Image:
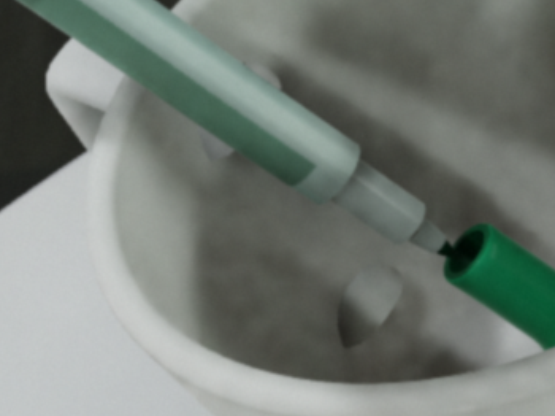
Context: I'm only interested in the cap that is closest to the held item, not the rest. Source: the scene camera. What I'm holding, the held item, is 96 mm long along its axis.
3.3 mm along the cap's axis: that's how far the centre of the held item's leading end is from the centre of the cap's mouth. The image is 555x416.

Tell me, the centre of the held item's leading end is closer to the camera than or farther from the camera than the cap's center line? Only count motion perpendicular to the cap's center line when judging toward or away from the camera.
Closer
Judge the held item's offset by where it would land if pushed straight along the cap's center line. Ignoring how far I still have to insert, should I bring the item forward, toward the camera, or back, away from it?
I should bring it back.
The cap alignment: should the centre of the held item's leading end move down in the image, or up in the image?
Up
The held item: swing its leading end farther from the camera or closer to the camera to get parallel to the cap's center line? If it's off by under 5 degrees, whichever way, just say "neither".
neither
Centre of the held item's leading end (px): (453, 255)
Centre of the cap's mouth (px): (466, 251)
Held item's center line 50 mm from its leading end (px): (169, 58)
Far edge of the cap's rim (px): (457, 245)
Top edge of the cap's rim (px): (481, 230)
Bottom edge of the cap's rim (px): (451, 272)
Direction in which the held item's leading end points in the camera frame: [0.82, 0.51, 0.27]
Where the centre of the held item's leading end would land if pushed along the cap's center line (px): (471, 267)
